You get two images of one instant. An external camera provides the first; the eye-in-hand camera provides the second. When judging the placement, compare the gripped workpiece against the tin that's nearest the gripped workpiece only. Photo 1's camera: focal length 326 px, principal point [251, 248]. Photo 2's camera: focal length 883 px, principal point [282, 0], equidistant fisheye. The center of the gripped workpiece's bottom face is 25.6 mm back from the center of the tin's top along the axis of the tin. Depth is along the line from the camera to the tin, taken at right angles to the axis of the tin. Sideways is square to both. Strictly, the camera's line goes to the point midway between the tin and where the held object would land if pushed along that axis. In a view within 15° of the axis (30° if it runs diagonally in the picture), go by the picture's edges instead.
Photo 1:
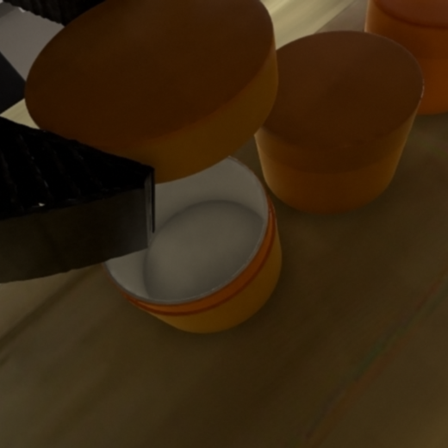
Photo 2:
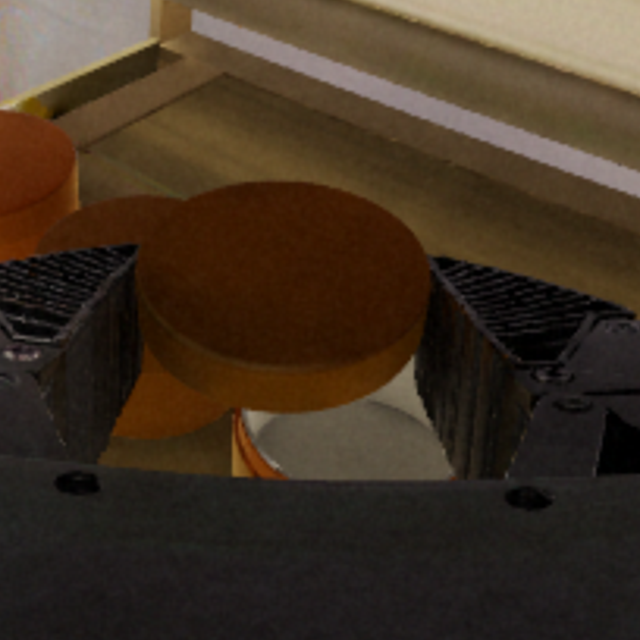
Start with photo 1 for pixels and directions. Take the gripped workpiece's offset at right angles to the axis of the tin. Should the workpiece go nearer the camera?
Yes
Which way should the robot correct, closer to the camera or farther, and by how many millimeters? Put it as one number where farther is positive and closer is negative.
-14 mm
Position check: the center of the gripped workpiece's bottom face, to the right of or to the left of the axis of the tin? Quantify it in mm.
right, 12 mm
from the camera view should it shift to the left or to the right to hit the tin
to the left
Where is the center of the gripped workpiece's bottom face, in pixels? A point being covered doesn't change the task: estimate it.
[165, 95]
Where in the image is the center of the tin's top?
[181, 218]
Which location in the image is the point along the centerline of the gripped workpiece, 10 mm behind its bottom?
[147, 52]
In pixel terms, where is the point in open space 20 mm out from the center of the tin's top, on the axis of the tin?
[150, 172]
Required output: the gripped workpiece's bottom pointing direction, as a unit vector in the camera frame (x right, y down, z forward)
[0.15, 0.45, 0.88]
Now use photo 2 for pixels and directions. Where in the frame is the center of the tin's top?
[363, 402]
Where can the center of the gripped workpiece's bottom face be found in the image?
[281, 307]
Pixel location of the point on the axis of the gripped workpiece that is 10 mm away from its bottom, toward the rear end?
[283, 265]
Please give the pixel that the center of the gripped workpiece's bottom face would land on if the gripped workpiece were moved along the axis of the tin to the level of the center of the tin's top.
[274, 398]
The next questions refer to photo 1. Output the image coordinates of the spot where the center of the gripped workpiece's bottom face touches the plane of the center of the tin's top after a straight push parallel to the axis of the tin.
[198, 167]
